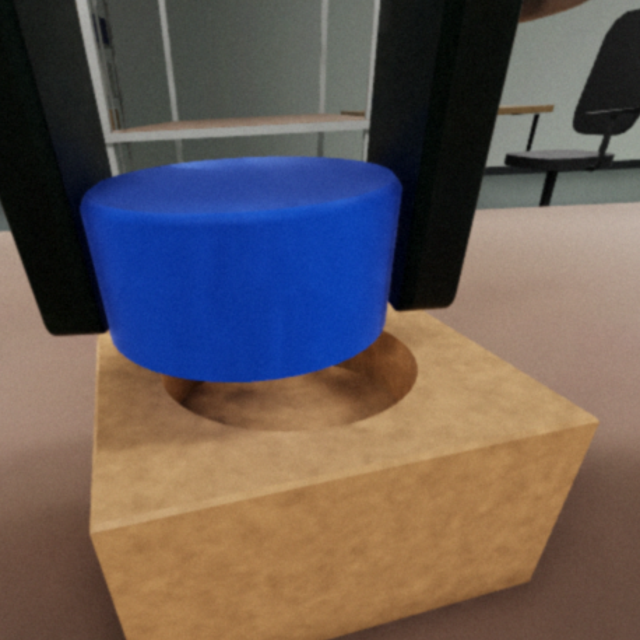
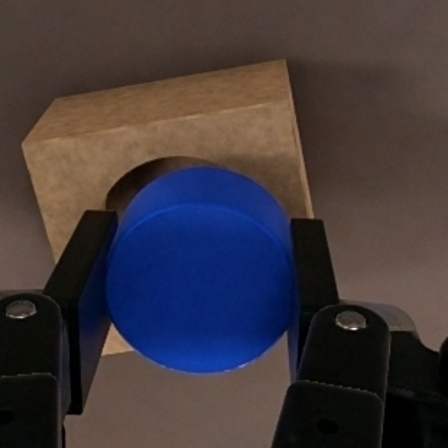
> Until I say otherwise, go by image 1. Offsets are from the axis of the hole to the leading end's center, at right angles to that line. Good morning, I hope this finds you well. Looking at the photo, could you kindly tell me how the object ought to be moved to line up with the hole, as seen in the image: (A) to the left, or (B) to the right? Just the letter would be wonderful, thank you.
B

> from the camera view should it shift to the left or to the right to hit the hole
to the right

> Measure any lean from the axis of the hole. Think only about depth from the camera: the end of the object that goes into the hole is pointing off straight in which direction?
Away from the camera

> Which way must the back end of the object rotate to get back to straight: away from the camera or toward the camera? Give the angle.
Away from the camera, 2°

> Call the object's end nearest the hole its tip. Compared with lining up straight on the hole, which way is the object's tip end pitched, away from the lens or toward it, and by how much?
Away from the lens, 2°

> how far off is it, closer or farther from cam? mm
closer, 2 mm

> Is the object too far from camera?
No
